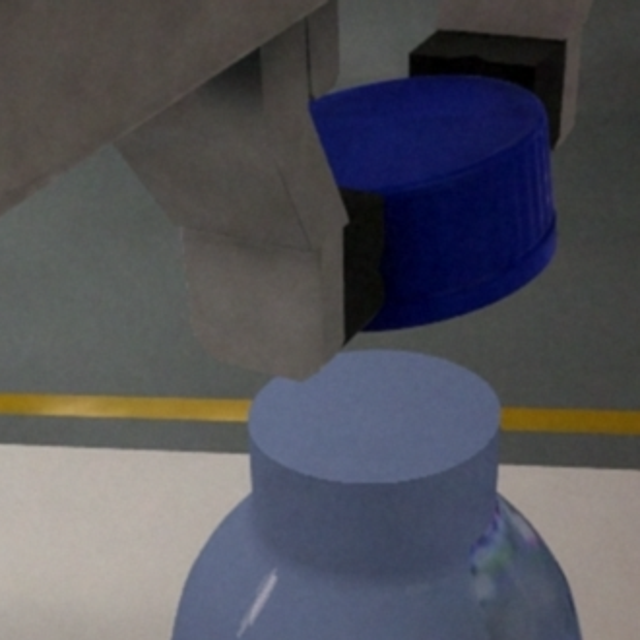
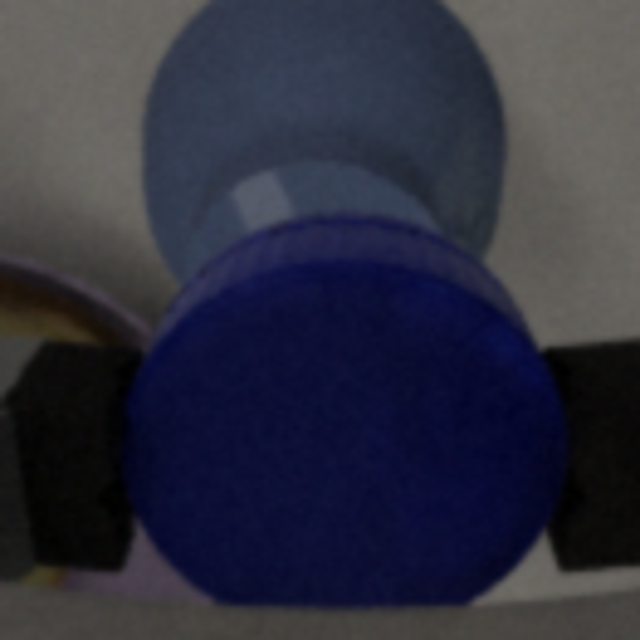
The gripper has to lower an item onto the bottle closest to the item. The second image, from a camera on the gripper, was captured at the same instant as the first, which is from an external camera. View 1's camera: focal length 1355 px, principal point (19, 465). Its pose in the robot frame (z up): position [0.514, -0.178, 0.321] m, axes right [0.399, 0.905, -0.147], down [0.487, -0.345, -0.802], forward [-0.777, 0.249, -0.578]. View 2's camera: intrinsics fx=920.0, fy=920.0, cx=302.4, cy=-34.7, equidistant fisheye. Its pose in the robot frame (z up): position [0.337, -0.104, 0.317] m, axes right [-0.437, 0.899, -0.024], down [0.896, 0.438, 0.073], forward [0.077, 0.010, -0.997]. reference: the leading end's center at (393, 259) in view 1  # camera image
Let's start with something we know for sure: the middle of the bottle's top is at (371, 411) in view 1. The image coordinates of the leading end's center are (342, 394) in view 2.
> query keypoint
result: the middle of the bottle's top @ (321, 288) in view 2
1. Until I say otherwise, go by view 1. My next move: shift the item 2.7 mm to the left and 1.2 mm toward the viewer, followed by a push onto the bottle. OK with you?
No. Swing the item's rear end 7° to the right and 3° toward the viewer, pivoting on its leading end. Then make that move, and push it straight on.
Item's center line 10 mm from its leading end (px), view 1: (384, 189)
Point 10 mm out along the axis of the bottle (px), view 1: (371, 351)
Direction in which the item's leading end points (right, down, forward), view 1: [0.25, 0.82, 0.51]
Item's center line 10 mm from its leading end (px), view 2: (342, 435)
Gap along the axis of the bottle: 23.6 mm
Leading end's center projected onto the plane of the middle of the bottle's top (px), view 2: (339, 301)
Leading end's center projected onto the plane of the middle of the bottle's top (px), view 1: (391, 406)
